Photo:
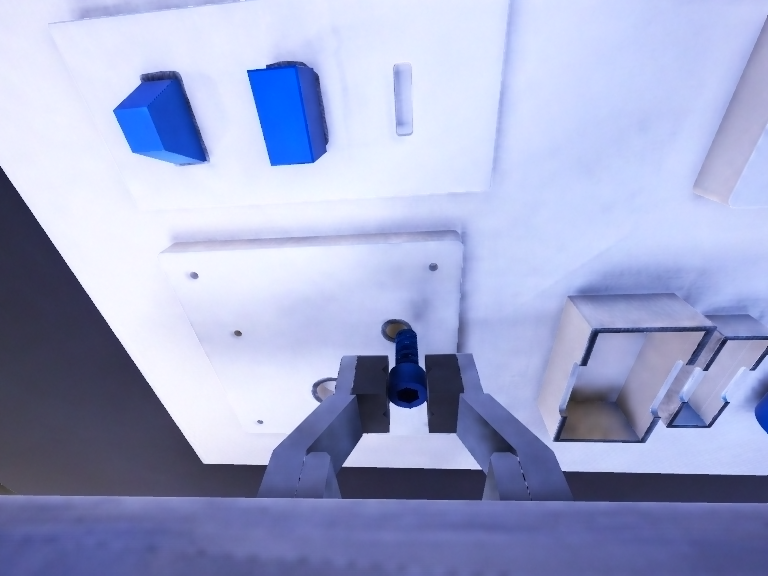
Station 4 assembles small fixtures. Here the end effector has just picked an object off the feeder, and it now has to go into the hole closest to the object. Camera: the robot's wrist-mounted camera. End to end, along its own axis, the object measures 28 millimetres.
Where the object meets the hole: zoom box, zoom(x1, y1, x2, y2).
zoom(350, 280, 470, 400)
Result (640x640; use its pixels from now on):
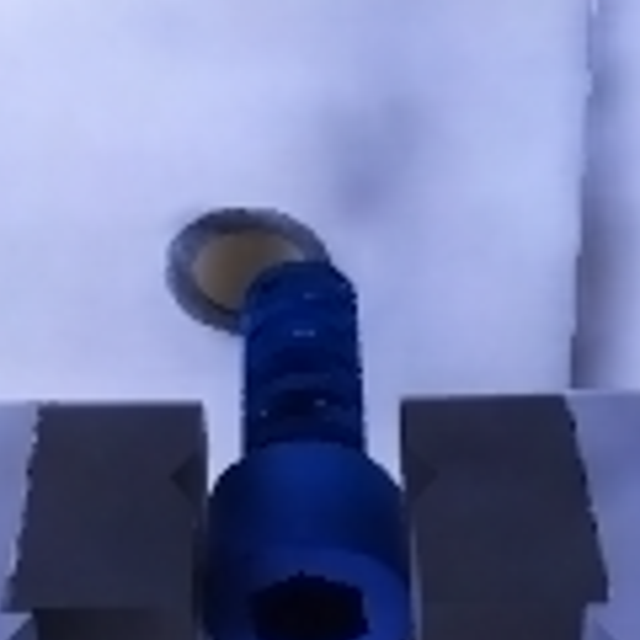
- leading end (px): (299, 298)
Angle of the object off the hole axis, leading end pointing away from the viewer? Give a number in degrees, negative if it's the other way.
+1
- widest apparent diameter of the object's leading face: 114 px
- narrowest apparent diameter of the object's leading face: 87 px
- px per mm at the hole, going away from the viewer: 10.1
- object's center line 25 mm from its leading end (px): (307, 576)
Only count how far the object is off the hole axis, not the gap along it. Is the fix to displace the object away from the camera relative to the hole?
Yes
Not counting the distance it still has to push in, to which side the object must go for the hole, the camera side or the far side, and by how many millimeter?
To the far side, 4.0 mm.
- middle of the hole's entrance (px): (250, 275)
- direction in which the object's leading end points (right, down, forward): [0.04, -0.53, 0.85]
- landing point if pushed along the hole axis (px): (300, 235)
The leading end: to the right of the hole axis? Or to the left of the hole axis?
right
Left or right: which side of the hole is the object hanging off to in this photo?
right
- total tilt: 1°
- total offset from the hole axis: 5.4 mm
